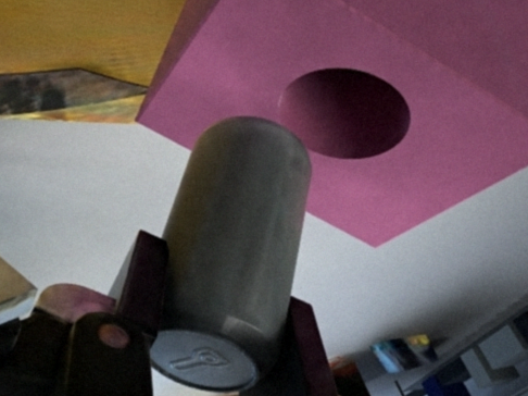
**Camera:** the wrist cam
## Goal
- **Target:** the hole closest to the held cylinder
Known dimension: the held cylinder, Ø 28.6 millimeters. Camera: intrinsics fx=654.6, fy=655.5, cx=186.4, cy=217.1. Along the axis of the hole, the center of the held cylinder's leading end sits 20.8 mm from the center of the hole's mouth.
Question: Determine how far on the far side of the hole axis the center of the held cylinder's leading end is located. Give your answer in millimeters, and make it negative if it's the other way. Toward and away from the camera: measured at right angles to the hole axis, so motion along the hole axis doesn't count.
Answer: -1.7
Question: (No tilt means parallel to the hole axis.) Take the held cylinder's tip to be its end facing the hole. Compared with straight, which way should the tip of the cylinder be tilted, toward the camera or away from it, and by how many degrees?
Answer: Toward the camera, 7.2°
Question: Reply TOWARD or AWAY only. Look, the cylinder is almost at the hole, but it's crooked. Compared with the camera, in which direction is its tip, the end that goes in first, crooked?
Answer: AWAY
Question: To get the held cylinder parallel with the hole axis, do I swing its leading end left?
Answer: No
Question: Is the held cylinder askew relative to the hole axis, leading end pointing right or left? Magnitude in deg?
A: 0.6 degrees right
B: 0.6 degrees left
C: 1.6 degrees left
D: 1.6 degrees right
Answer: C
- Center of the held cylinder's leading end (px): (252, 159)
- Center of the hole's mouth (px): (342, 117)
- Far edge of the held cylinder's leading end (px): (245, 198)
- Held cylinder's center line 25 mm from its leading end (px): (231, 240)
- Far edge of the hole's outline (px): (329, 156)
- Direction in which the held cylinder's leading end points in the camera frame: [0.24, -0.75, 0.62]
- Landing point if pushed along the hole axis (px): (270, 96)
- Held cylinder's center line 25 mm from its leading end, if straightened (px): (226, 248)
